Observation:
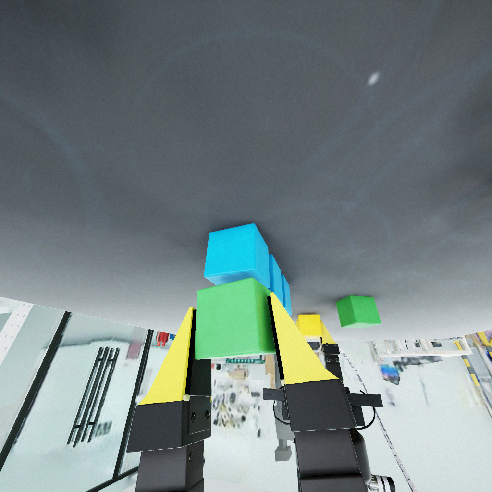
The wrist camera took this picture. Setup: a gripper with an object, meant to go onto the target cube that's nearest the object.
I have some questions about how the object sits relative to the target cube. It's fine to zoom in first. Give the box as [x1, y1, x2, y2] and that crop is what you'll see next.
[160, 190, 350, 380]
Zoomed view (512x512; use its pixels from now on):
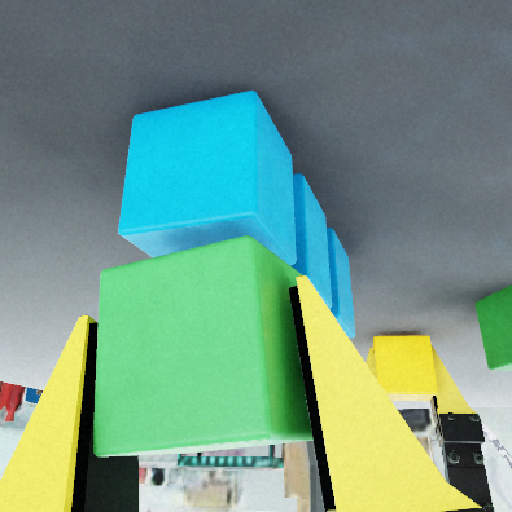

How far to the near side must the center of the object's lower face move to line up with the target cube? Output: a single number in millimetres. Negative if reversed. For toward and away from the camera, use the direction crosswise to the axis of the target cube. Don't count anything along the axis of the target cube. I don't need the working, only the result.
-10.3

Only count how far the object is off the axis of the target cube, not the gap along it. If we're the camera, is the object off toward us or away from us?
toward us

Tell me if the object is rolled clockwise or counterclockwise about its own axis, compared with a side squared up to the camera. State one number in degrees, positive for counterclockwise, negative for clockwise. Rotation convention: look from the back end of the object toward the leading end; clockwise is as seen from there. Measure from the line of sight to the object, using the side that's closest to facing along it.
25.9

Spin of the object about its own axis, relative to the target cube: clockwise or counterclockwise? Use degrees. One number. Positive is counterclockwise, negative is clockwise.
4.3

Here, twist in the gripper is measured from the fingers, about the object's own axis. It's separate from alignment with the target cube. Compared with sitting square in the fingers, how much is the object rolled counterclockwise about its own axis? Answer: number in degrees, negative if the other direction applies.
12.3

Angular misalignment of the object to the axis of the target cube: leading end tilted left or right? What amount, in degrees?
5.4° left

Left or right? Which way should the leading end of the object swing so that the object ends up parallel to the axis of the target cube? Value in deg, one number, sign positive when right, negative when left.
5.4

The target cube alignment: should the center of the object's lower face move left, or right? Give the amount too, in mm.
0.3 mm right

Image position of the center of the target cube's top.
(212, 251)

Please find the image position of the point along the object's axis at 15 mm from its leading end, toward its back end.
(214, 354)

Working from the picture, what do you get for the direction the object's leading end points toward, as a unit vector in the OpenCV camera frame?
[-0.08, -0.87, 0.49]

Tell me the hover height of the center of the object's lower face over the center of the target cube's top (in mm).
8.1

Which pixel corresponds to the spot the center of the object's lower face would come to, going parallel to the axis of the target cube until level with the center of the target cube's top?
(211, 233)
